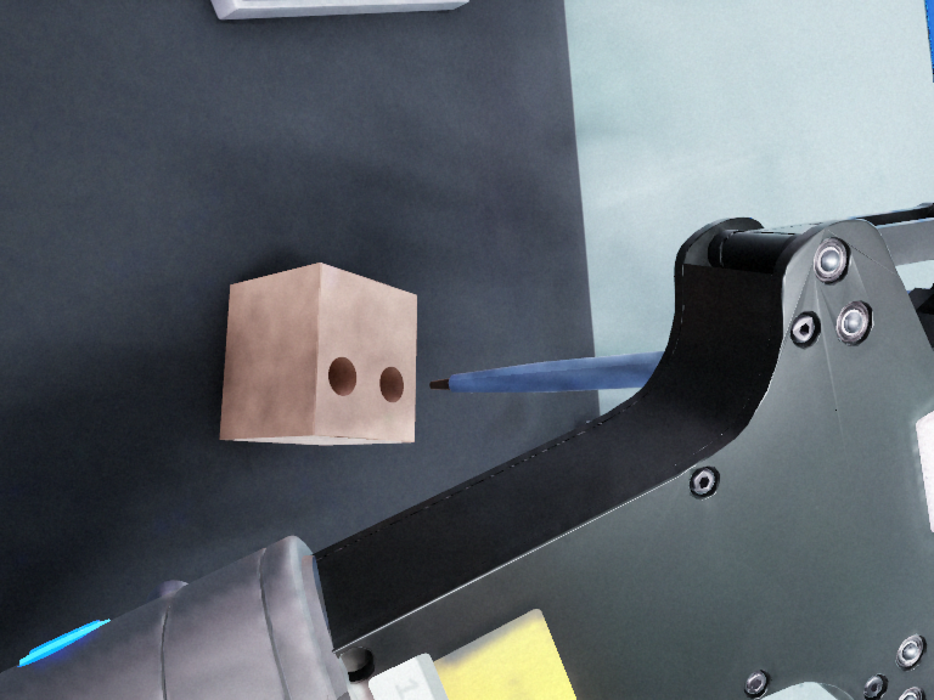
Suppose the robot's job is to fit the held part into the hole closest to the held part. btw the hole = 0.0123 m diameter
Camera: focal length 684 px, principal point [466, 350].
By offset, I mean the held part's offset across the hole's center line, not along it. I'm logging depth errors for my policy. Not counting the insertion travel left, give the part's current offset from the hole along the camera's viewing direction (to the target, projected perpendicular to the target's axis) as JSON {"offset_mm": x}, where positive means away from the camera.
{"offset_mm": -2.4}

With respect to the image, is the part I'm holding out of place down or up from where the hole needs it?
down

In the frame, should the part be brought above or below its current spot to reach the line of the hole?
Above

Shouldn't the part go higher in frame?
Yes
